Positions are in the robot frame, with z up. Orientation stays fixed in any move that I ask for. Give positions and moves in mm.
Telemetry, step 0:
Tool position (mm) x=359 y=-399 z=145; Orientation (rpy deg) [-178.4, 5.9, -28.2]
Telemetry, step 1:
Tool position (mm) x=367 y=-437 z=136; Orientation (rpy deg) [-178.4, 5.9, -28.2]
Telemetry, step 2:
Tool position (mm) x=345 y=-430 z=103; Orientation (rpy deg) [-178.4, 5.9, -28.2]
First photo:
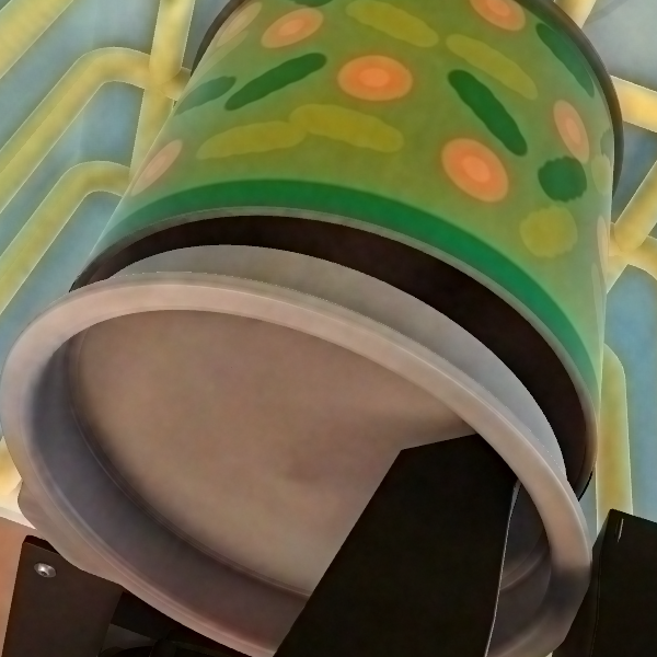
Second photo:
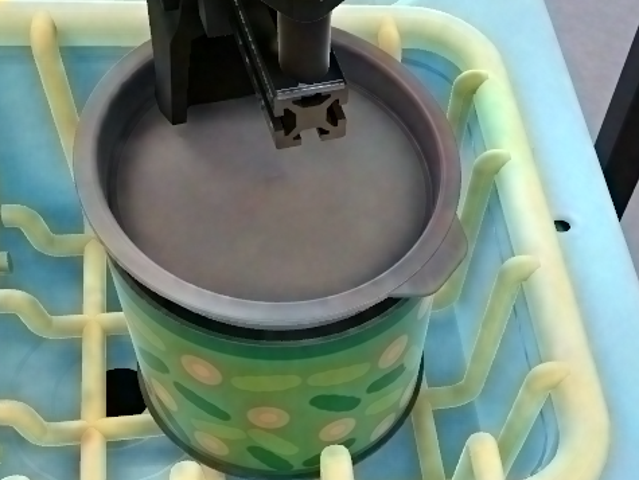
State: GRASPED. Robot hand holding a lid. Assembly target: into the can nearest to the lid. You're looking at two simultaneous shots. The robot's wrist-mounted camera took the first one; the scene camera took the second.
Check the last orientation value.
[-178.4, 5.9, -28.2]
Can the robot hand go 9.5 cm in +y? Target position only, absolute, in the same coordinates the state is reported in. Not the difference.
x=345 y=-335 z=103
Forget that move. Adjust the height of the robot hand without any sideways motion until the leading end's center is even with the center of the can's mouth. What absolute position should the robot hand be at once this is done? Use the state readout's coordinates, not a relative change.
x=345 y=-430 z=99
